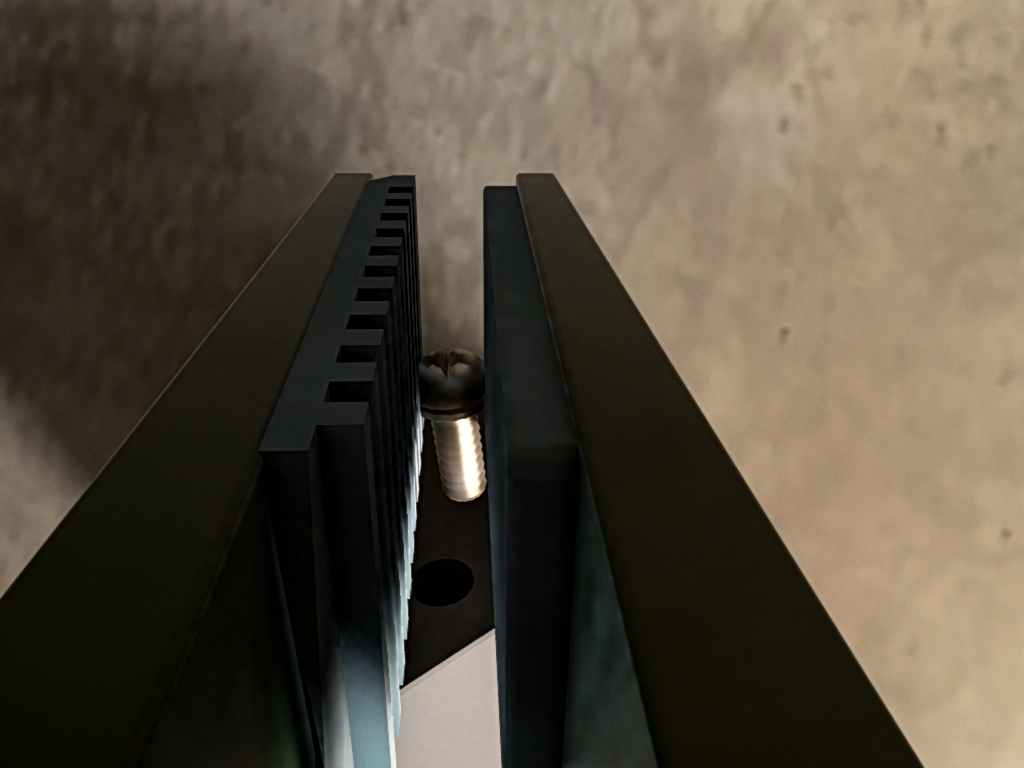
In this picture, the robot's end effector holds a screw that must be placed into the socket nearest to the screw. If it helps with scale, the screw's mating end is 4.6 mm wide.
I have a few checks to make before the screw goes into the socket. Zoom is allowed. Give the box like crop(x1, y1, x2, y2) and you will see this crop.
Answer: crop(210, 250, 640, 680)
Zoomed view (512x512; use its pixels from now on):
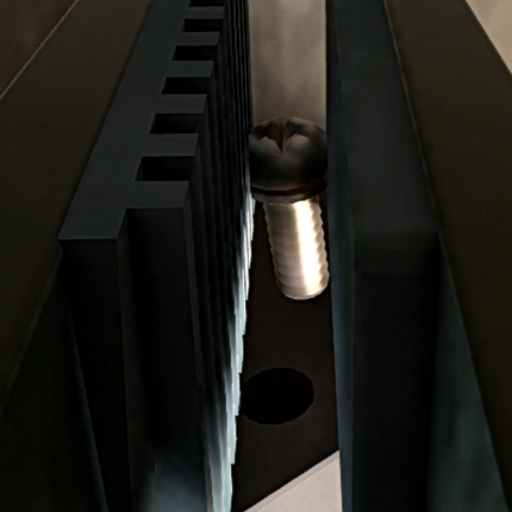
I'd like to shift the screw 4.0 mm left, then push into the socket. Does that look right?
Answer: Not yet. Tilt the screw's back end 4° to the far side, pivoting on its leading end. Then make that move, and slide it straight in.
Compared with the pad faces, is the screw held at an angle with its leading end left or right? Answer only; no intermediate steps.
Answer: right
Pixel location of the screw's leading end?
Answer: (303, 282)
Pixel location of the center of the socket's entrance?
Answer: (276, 395)
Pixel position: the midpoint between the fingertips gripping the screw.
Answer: (282, 61)
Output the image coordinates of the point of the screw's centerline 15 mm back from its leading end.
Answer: (282, 145)
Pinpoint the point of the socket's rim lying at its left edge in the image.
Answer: (238, 401)
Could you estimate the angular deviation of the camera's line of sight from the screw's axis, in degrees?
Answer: 47°
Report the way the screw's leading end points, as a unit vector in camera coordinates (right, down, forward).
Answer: [0.08, 0.80, 0.60]
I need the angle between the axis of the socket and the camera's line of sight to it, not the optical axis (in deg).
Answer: 45°
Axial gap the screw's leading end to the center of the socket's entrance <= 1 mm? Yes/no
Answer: no
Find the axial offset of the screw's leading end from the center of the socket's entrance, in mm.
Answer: 12.8 mm
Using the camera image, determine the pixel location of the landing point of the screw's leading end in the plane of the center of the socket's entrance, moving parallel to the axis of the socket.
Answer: (317, 386)
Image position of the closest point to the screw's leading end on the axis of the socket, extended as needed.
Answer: (259, 291)
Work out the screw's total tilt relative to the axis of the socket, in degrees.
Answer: 4°
